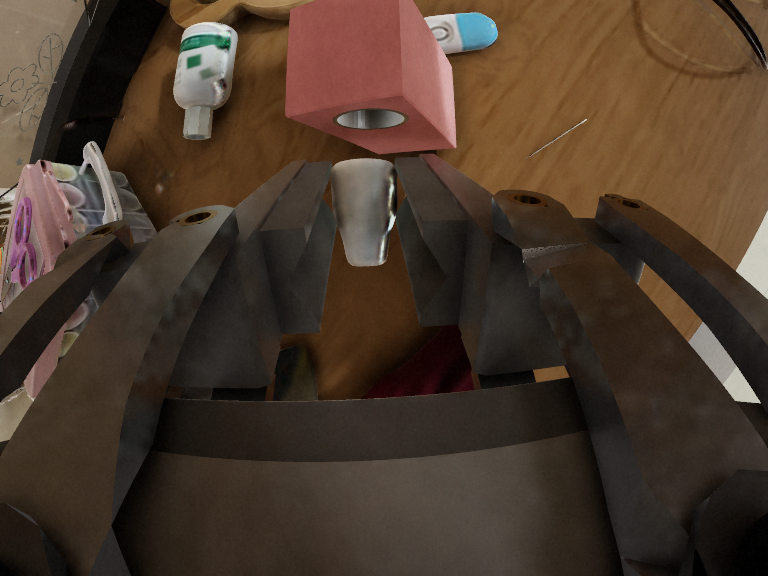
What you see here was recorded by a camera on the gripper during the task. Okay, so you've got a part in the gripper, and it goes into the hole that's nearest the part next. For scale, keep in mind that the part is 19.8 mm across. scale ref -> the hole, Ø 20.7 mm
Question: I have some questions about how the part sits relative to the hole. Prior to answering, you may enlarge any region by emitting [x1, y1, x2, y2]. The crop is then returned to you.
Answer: [240, 60, 480, 300]
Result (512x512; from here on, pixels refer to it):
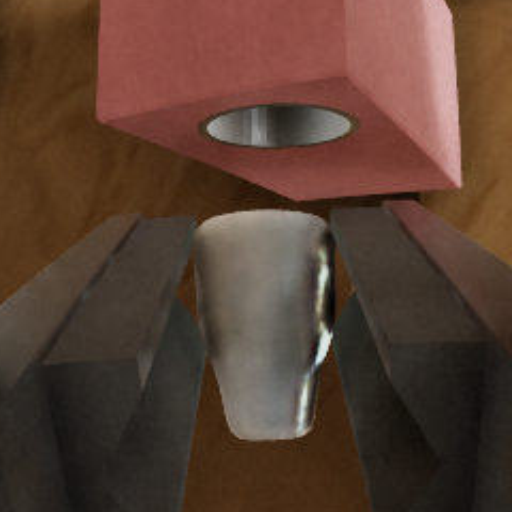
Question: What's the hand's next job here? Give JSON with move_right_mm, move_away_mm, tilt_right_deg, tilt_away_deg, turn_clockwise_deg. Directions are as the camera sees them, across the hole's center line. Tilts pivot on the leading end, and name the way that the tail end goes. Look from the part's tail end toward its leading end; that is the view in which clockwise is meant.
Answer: {"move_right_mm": 2.5, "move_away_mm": 2.3, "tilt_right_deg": 0, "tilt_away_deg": 4, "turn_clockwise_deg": 0}
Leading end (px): (263, 224)
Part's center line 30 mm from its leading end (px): (267, 437)
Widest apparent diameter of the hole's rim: 143 px
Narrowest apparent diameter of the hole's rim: 40 px
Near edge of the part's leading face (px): (262, 206)
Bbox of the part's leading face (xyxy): [194, 206, 332, 238]
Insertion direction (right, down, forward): [-0.02, -0.99, -0.17]
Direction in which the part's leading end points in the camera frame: [-0.02, -0.99, -0.10]
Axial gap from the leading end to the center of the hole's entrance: 14.9 mm
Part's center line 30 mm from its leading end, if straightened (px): (268, 436)
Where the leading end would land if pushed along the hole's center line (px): (261, 123)
